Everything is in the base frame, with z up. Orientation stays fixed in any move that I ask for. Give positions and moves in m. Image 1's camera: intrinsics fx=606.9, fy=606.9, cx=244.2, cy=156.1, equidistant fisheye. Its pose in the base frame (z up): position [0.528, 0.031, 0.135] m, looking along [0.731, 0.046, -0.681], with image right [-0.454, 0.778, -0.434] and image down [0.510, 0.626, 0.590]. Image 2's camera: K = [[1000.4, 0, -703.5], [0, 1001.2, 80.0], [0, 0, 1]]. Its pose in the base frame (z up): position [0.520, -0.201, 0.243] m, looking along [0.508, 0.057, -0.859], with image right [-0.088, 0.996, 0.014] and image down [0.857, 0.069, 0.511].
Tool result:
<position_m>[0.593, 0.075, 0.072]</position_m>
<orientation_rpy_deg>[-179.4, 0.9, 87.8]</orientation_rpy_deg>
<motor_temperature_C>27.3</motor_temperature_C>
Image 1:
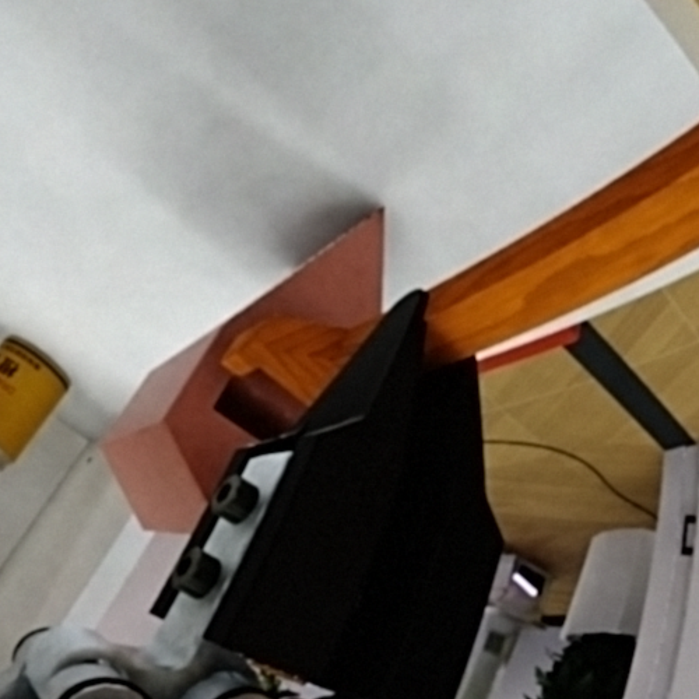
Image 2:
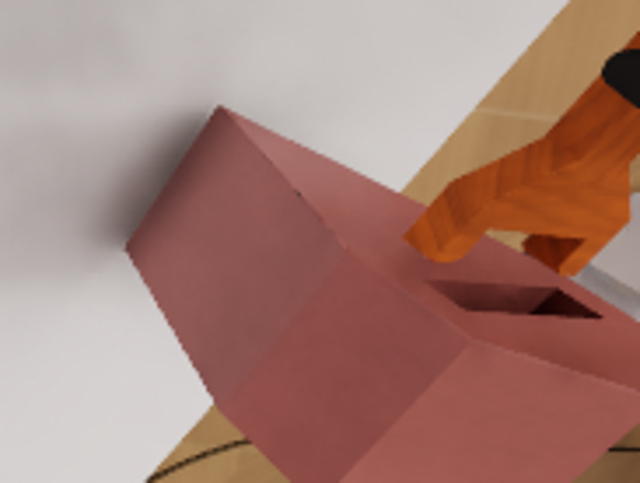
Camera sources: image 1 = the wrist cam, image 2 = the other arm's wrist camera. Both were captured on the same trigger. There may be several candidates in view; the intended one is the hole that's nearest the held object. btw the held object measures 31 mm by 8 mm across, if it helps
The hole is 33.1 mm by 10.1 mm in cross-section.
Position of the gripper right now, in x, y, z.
[0.593, 0.075, 0.072]
